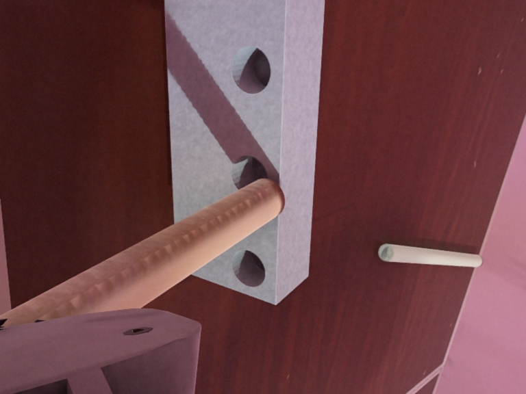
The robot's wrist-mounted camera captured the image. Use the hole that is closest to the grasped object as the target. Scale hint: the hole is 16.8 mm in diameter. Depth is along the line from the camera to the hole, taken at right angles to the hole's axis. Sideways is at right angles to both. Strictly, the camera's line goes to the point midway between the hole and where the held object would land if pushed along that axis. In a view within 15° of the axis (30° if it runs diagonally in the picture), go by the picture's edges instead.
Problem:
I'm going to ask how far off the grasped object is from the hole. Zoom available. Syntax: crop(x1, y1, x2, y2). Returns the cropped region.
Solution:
crop(160, 130, 340, 310)
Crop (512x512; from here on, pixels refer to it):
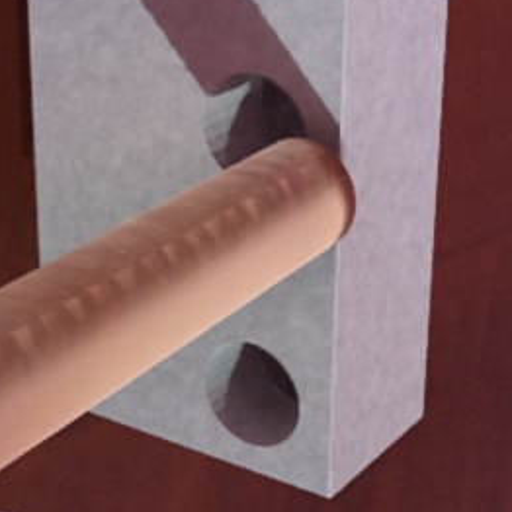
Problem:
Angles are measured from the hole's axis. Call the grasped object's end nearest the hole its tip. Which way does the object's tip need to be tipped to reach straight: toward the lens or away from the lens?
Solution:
Toward the lens, by 2°.
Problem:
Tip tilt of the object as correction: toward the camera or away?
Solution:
As correction, the tip should be tilted 2° toward the camera.
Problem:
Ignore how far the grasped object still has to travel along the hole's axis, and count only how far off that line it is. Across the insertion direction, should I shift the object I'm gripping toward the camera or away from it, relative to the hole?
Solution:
I should shift it away from the camera.
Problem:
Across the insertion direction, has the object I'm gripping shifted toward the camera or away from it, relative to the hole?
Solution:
It has shifted toward the camera.
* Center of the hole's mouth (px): (254, 132)
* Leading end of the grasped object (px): (304, 193)
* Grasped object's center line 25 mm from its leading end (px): (199, 256)
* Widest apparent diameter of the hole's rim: 123 px
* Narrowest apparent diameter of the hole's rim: 97 px
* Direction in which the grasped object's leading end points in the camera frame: [0.50, -0.30, 0.81]
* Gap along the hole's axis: 4.7 mm
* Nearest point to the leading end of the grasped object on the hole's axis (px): (234, 141)
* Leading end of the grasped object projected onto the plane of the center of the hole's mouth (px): (323, 183)
